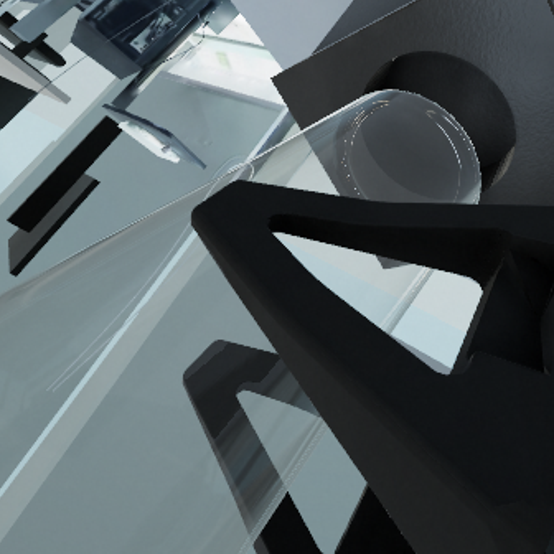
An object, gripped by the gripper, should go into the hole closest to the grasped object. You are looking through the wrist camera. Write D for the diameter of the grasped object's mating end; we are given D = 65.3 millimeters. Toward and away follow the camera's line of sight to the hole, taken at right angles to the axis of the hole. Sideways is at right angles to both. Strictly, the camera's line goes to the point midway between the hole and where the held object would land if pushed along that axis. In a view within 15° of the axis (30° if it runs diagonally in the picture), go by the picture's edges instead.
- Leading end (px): (405, 165)
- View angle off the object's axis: 38°
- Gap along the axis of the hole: 11.3 mm
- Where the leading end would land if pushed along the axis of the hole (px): (415, 152)
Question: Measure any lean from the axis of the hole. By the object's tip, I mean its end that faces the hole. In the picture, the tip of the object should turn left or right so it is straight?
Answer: left
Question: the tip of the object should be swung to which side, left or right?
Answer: left
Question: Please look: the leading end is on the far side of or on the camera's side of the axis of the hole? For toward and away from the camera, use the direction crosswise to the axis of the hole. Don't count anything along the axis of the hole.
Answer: Far side
